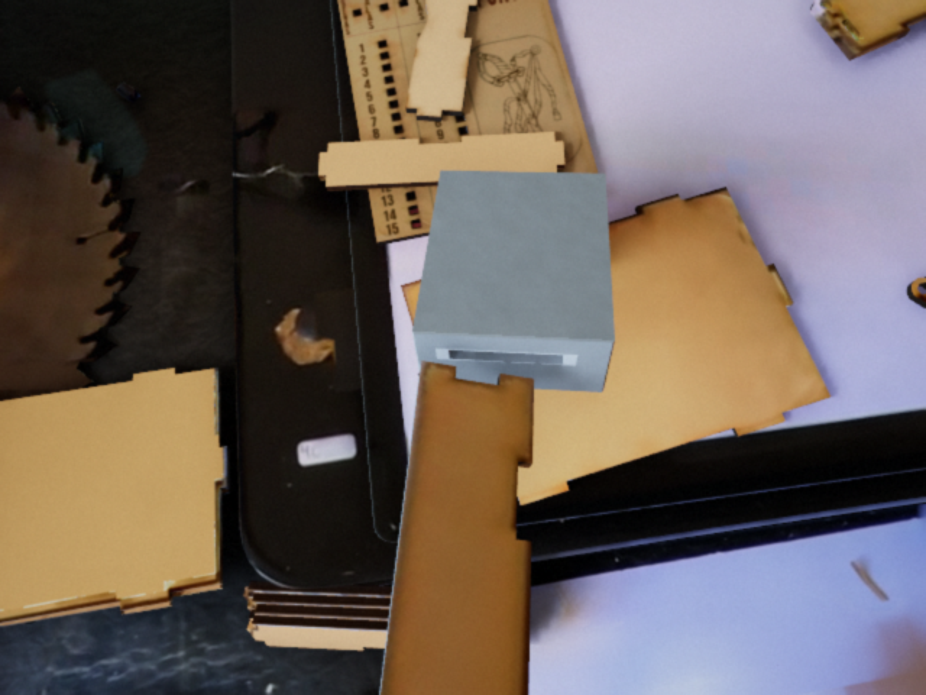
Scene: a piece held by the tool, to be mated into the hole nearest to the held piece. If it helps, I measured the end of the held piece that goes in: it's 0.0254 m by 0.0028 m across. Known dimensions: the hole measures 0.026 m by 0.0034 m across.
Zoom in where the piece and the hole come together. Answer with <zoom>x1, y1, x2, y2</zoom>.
<zoom>190, 185, 700, 695</zoom>
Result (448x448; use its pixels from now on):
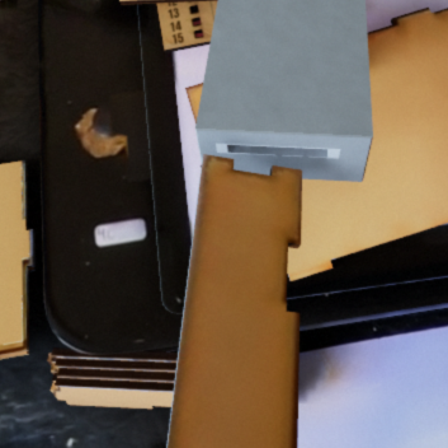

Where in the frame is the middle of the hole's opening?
[277, 150]

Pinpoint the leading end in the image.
[252, 164]

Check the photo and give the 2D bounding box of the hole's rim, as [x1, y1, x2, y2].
[227, 144, 328, 157]

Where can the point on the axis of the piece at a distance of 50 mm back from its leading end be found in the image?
[237, 374]

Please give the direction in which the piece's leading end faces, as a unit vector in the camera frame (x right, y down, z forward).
[0.07, -0.85, 0.53]

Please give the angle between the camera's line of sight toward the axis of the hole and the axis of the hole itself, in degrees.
54 degrees

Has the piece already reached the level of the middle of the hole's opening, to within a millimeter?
no

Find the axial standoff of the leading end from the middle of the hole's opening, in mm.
5.4 mm

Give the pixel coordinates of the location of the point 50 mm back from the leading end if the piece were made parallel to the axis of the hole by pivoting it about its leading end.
[232, 369]

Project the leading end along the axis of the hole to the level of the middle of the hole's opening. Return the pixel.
[253, 147]

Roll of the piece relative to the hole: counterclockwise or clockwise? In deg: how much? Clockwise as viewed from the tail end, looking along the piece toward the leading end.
clockwise, 14 degrees

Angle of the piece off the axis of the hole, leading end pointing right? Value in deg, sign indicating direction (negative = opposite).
-1

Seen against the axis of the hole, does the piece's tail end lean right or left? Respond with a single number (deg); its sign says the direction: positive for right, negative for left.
1

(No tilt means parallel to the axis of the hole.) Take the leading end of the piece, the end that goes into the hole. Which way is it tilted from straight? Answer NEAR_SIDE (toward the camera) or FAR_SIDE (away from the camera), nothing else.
NEAR_SIDE

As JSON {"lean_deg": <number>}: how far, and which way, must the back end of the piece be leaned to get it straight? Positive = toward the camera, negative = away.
{"lean_deg": 5}

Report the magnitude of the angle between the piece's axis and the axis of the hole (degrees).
5 degrees
